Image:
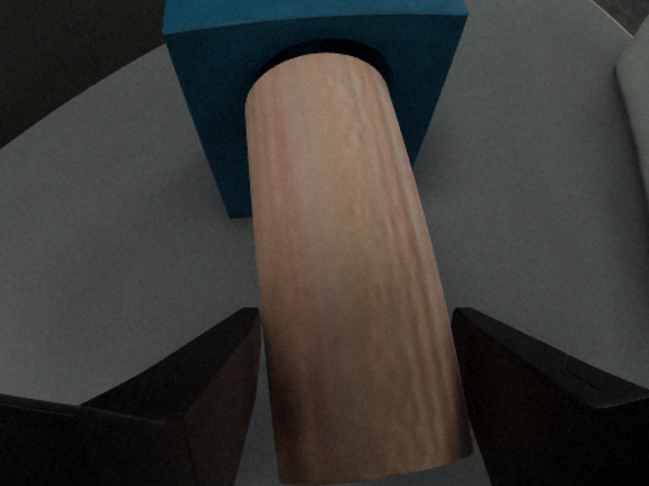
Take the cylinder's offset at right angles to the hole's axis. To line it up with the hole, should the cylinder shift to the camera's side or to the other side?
the other side

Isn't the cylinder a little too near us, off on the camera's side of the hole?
Yes

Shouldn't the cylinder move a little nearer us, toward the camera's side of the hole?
No

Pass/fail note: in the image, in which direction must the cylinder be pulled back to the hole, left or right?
Right

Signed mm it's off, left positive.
2.7 mm

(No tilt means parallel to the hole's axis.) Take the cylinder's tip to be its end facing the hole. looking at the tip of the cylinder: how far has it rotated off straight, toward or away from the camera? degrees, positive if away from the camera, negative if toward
+3.1°

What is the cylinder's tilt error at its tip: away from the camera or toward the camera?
The tip is off by 3.1° away from the camera.
